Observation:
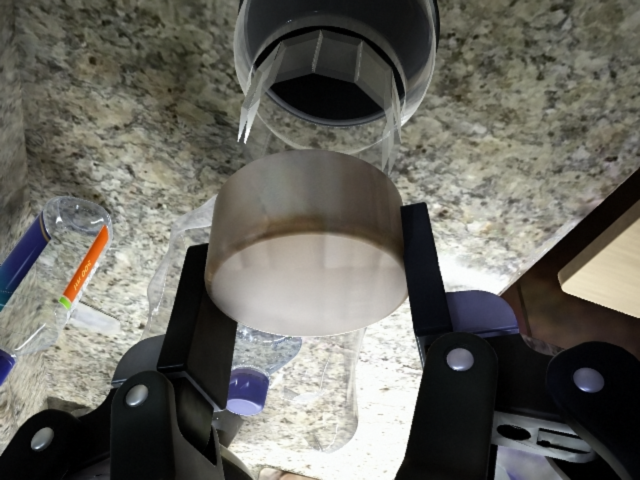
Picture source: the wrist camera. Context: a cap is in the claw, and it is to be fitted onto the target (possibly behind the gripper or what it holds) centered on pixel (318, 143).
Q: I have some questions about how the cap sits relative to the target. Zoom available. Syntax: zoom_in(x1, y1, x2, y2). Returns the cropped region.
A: zoom_in(170, 10, 510, 350)
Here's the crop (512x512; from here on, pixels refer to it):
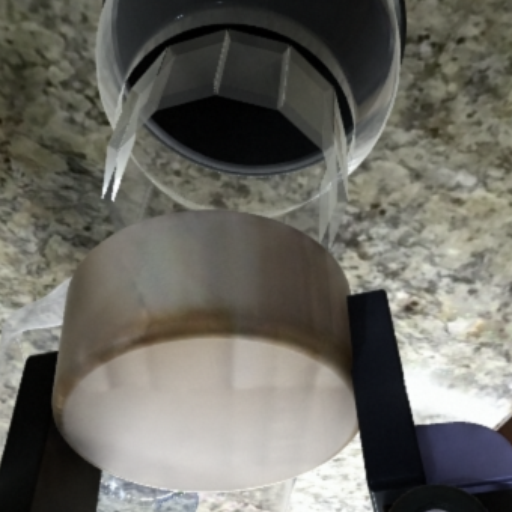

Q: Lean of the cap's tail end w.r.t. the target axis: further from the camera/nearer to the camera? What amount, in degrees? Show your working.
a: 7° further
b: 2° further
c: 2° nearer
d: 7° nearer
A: If it were straight, the cap would be seen about 43° from end-on
It's seen about 50° from end-on
Its tail end leans 50 - 43 = 7° further from the camera, so its leading end points nearer to the camera
Final answer: a

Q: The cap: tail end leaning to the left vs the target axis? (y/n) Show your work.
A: Leading end at (209, 313)
20 mm back along its center line: (210, 409)
If it were straight, that would be at (194, 399)
The difference has a component of 17.9 px to the right
At about 6.33 px/mm, that's 17.9 / 6.33 = 2.8 mm
Its tail end leans asin(2.8 / 20) = 8° that way, so its leading end points to the left
Final answer: no

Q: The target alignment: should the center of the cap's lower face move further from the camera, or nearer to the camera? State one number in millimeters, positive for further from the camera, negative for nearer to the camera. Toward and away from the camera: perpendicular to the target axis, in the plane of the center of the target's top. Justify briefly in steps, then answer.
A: Leading end at (209, 313), target at (222, 201)
Gap along the axis ≈ 14.0 mm
Pushed straight on, it lands at (218, 263)
Its miss has a component of 61.4 px further from the camera
Scale that way ≈ 4.43 px/mm
Offset = 61.4 / 4.43 = 13.9 mm
Final answer: -13.9

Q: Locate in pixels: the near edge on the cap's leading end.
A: (231, 207)

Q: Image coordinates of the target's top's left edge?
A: (101, 179)

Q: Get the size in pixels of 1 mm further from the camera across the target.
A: 4.8

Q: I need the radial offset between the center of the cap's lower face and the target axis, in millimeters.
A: 13.9
